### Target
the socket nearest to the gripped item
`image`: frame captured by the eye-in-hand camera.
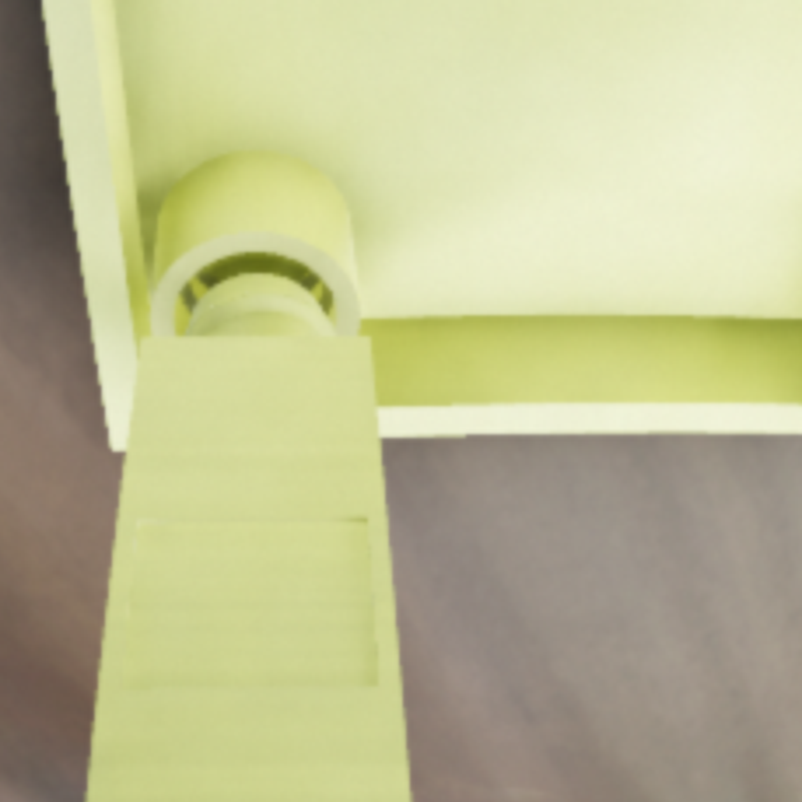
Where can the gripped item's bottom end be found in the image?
[257, 328]
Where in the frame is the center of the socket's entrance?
[255, 319]
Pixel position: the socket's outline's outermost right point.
[337, 318]
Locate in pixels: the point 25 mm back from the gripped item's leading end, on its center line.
[255, 426]
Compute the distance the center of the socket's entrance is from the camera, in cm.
21.8 cm
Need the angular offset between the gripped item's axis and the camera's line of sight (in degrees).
33°
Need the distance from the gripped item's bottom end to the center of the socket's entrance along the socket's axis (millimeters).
3.0 mm
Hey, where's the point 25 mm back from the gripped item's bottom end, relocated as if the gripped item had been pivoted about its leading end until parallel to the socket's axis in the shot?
[258, 434]
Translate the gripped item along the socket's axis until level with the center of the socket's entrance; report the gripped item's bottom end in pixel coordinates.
[257, 317]
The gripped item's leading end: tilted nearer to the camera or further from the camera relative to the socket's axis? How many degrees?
Further, 3°
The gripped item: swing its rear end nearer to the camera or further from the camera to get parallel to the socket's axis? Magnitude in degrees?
Further, 3°
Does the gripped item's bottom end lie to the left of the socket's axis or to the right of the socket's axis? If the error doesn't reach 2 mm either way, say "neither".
neither
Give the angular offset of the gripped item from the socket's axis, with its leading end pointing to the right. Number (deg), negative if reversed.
1
